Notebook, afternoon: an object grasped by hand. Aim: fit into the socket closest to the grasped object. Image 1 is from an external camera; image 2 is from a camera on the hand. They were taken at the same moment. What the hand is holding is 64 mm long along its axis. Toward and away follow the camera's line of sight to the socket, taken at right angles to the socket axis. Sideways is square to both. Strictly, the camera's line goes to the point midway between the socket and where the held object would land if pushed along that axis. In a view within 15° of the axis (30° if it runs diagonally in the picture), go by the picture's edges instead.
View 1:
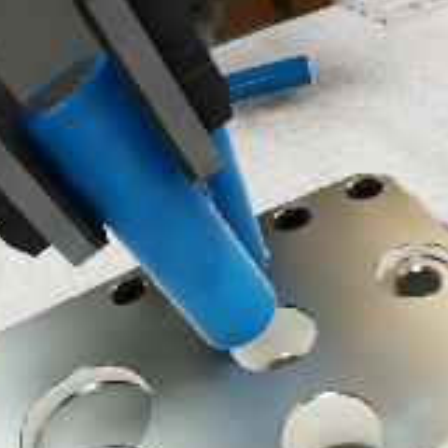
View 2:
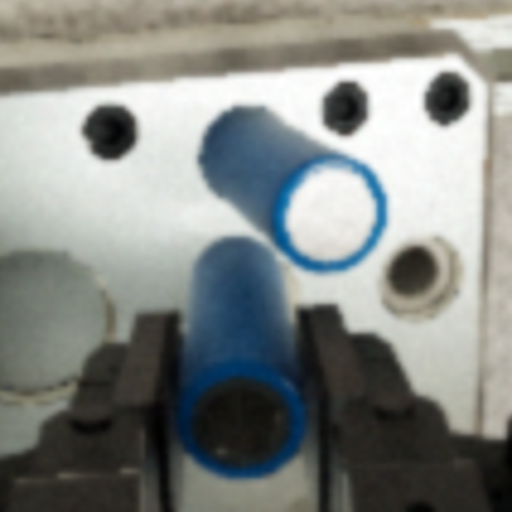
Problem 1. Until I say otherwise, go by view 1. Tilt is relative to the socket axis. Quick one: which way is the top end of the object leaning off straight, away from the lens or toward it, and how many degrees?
Toward the lens, 1.6°
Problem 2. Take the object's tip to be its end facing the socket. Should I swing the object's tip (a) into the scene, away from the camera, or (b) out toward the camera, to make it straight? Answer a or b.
b
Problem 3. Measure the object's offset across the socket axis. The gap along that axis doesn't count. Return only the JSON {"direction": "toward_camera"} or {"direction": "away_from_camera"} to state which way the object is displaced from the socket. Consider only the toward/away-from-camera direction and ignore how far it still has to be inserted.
{"direction": "away_from_camera"}
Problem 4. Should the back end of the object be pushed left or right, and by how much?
Right, 14.0°
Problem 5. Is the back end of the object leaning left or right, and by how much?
Left, 14.0°
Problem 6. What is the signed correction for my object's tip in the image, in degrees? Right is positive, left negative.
-14.0°
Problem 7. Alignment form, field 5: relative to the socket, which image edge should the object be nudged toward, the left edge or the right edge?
Right edge
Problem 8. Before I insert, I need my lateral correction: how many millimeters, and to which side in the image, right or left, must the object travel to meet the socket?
4.9 mm, right
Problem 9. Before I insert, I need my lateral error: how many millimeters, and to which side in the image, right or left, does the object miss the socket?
4.9 mm, left
